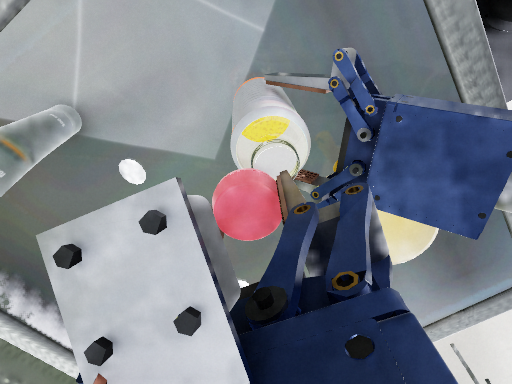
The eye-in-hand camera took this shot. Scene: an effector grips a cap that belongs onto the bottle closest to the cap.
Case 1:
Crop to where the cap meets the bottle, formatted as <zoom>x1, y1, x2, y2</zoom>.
<zoom>160, 90, 340, 270</zoom>
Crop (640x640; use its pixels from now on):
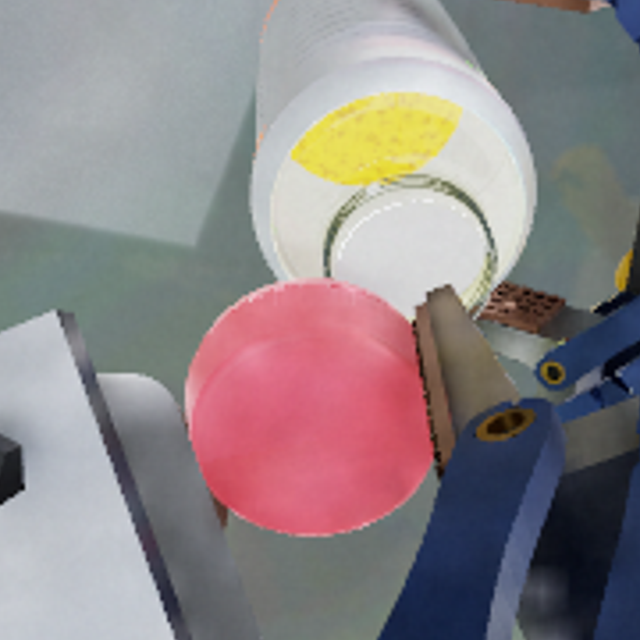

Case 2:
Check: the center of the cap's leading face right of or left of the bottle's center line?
left

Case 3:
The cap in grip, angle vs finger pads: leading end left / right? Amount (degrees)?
0°

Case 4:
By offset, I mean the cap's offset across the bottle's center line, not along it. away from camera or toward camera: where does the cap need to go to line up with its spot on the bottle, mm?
toward camera, 3.3 mm

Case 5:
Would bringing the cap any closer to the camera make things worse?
No

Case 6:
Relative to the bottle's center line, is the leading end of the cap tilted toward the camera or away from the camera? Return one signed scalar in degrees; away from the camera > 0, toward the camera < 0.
0

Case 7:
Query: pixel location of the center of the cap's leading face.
[311, 379]

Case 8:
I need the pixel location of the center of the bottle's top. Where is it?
[413, 275]

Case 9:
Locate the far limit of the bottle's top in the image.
[422, 348]

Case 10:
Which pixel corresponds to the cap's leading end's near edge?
[292, 275]

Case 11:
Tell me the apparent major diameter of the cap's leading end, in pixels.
232 px

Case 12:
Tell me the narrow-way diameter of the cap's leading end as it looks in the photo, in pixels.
199 px

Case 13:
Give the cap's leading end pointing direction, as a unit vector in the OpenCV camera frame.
[-0.05, -0.49, 0.87]

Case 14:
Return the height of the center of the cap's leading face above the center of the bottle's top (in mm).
25.8 mm

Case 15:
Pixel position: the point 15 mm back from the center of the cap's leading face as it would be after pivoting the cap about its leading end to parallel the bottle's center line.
[314, 429]

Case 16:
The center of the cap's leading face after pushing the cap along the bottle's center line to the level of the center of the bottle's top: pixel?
[308, 308]
